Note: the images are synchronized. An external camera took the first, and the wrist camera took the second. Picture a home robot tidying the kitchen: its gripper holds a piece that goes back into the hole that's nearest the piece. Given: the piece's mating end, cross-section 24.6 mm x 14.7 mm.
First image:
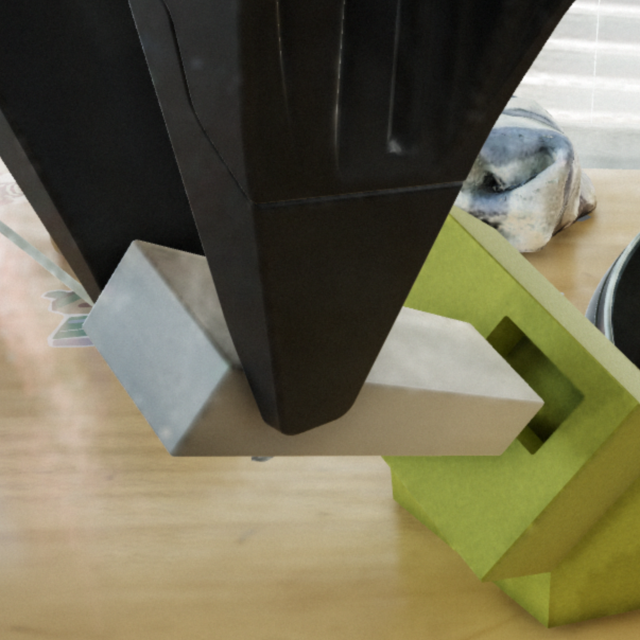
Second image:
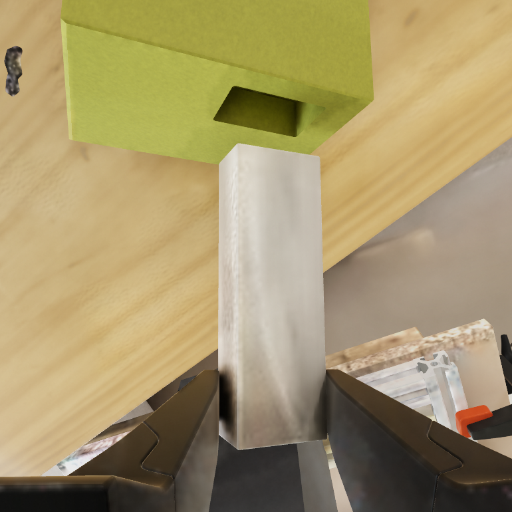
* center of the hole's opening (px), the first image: (519, 384)
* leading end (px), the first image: (485, 388)
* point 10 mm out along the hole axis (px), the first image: (494, 377)
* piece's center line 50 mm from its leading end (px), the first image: (300, 365)
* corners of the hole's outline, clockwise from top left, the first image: (505, 313), (585, 396), (533, 456), (457, 372)
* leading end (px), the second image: (268, 159)
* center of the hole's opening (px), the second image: (268, 114)
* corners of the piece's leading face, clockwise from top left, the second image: (236, 141), (320, 155), (294, 173), (218, 162)
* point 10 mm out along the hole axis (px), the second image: (268, 147)
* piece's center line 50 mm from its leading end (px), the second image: (270, 340)
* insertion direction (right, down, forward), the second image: [0.01, -0.98, 0.18]
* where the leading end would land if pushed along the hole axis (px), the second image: (268, 119)
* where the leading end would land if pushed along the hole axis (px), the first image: (515, 395)
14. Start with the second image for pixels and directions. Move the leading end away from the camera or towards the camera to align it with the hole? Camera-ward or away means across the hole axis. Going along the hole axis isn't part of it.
towards
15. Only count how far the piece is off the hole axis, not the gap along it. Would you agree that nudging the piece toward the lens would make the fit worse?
No
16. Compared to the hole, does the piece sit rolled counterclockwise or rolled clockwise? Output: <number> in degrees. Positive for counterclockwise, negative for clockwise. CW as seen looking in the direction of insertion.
0
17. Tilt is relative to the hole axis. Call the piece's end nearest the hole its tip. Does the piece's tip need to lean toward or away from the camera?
It needs to lean away from the camera.
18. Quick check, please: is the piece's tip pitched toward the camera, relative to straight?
Yes
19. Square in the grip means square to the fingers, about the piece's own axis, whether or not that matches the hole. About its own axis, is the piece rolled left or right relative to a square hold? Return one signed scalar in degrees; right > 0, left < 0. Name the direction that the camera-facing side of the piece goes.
20
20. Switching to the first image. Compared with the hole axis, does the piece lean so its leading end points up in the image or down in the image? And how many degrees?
up, 3 degrees
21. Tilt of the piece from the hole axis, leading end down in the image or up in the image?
up
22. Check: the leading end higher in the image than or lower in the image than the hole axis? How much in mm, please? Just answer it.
lower, 2.6 mm
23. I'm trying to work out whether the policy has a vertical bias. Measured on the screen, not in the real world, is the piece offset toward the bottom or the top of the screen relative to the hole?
Bottom
